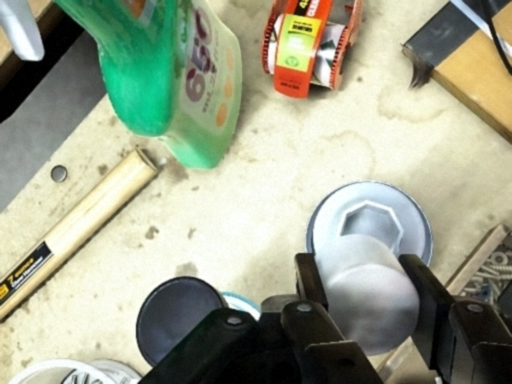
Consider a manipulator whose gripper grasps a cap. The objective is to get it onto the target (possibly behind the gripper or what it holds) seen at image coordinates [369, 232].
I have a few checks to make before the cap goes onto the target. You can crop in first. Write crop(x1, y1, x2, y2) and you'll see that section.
crop(230, 154, 460, 384)
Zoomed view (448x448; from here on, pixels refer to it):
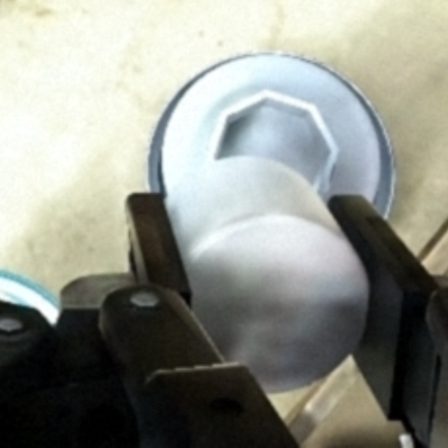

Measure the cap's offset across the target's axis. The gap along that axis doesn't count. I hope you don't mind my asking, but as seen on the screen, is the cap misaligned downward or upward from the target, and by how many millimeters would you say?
Downward, 16.3 mm

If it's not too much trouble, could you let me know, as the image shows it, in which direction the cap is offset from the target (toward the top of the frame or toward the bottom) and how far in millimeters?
Toward the bottom of the frame, 16.3 mm

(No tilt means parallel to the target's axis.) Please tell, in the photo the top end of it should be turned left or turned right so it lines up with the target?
left

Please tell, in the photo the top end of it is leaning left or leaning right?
right

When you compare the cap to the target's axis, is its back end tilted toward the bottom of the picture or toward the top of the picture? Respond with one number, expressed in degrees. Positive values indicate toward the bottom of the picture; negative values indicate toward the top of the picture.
25
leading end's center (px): (239, 236)
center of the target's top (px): (271, 153)
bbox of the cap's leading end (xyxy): [152, 155, 326, 313]
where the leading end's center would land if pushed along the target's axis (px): (240, 232)
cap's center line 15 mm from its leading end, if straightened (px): (238, 239)
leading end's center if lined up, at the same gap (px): (273, 147)
